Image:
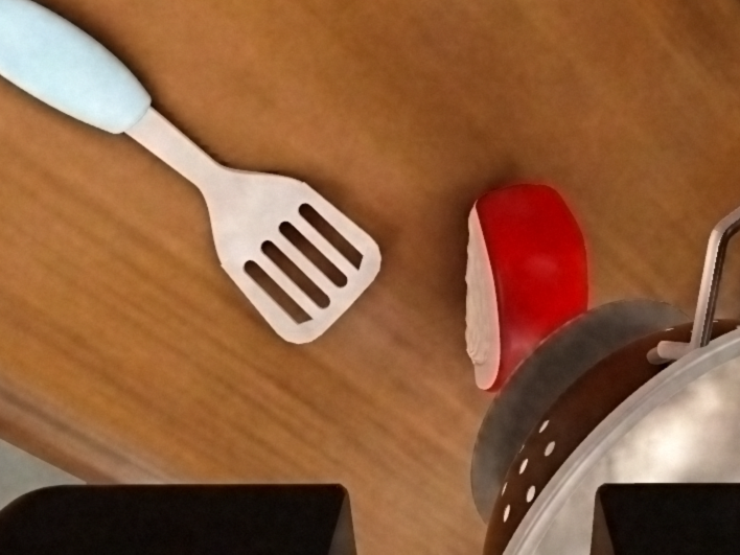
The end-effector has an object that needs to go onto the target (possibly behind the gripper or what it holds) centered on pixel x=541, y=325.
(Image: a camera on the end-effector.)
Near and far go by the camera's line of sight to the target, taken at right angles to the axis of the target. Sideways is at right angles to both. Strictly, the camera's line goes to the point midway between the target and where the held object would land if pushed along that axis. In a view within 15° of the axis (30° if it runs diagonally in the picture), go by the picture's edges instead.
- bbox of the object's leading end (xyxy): [469, 296, 706, 545]
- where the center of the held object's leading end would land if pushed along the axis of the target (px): (521, 331)
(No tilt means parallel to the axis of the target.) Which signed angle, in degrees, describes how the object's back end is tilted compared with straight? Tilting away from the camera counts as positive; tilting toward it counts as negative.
+7°
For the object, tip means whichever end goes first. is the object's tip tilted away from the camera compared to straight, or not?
no
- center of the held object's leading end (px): (596, 423)
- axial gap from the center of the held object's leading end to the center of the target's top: 39 mm
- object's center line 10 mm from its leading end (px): (624, 457)
